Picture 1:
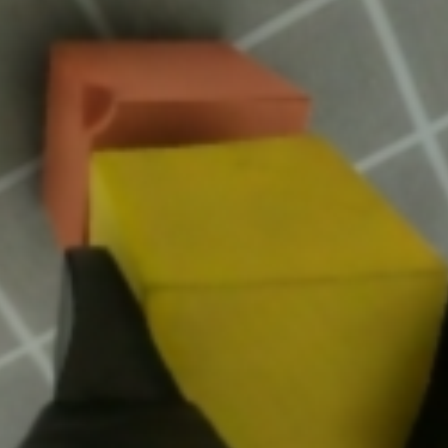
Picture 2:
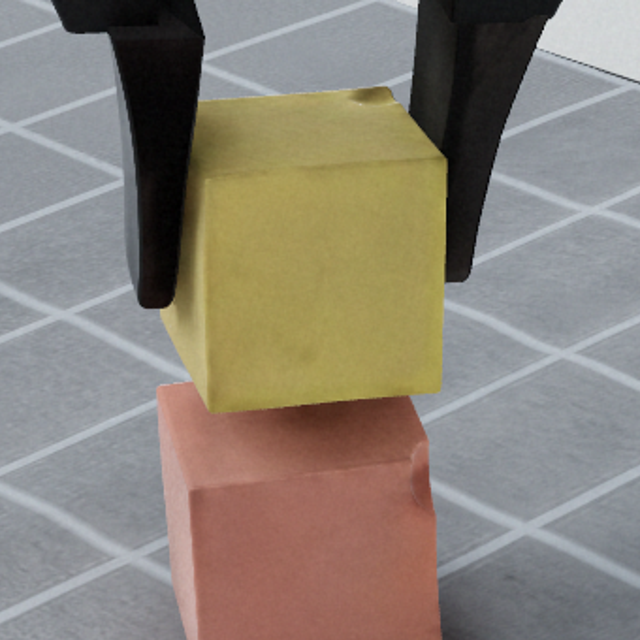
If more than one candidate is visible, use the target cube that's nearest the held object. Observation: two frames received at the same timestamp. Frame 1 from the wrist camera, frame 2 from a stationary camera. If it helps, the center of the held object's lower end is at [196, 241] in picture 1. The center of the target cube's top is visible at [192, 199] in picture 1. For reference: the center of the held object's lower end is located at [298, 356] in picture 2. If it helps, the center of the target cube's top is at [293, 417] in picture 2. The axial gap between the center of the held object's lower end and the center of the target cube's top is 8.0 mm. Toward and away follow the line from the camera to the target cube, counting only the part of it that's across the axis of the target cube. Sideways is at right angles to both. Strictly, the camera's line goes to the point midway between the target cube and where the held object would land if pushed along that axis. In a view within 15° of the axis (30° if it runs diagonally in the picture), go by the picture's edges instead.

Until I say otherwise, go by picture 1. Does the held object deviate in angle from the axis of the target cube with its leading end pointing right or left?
Right

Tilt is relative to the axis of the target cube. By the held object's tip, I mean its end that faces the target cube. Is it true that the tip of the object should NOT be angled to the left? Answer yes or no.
no

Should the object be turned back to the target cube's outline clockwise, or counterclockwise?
clockwise

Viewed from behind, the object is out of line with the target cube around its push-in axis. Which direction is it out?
Counterclockwise

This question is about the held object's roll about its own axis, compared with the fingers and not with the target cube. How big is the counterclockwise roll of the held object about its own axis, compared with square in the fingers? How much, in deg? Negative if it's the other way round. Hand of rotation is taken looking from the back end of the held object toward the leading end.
6.0

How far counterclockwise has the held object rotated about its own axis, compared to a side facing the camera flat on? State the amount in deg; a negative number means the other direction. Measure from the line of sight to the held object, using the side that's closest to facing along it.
-26.3

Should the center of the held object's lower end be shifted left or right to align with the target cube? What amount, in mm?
3.4 mm right

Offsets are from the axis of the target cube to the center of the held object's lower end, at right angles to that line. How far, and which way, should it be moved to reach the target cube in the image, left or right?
3.4 mm right

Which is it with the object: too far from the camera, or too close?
Too far from the camera, 1.4 mm.

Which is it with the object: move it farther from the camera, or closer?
Move it closer to the camera, 1.4 mm.

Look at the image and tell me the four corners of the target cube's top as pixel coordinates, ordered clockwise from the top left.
[92, 101], [316, 96], [281, 287], [78, 294]

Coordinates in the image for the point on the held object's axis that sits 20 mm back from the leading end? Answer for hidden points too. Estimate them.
[237, 319]

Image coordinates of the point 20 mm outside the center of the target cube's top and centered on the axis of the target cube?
[242, 263]

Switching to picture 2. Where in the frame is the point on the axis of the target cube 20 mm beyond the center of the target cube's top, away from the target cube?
[285, 291]

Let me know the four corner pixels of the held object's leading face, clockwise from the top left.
[157, 317], [381, 301], [445, 397], [208, 415]

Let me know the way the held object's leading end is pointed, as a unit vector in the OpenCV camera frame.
[-0.03, 0.91, 0.40]

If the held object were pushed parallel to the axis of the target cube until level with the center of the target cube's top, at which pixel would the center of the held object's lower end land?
[301, 406]

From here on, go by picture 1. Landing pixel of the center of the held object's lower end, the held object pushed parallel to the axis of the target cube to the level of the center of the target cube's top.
[179, 217]
